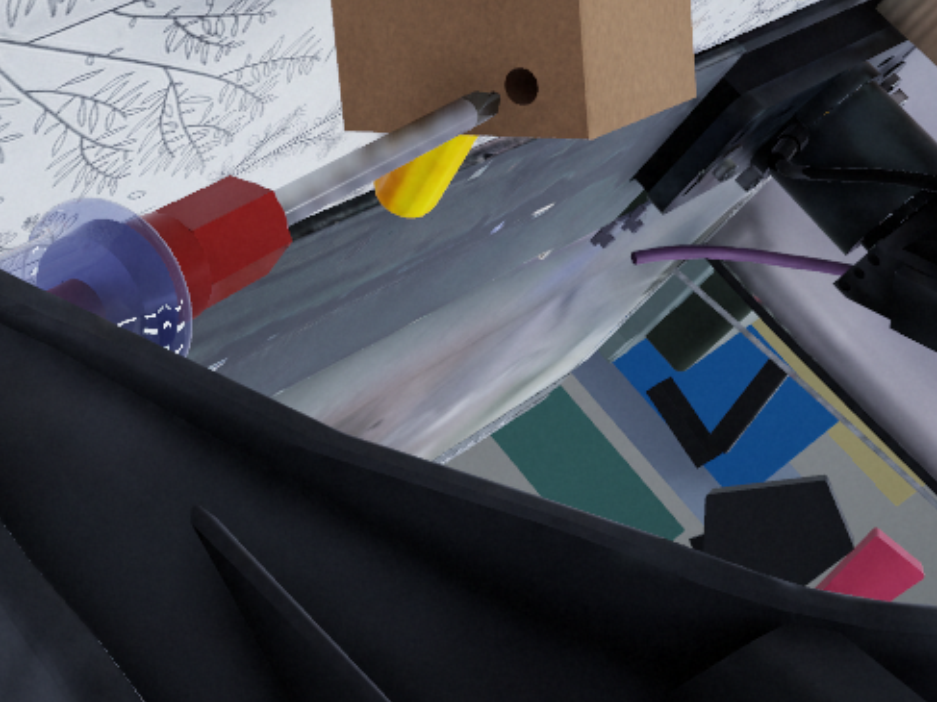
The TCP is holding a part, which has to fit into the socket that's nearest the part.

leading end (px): (497, 96)
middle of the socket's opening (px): (521, 86)
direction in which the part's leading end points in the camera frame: [0.61, -0.29, 0.74]
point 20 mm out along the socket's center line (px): (444, 112)
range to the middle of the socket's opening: 22.4 cm
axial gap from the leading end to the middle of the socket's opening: 9 mm
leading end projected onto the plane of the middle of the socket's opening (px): (532, 85)
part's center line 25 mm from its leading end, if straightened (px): (393, 131)
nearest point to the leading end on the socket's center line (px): (486, 98)
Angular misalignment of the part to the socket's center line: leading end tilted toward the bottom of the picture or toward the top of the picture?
up
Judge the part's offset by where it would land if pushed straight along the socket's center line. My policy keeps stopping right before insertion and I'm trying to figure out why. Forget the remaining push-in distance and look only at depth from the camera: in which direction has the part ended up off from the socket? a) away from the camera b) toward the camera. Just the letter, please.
b
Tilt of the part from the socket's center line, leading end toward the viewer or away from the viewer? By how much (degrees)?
2° away
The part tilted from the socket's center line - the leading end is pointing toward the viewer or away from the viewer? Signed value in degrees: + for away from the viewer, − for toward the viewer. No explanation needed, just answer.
+2
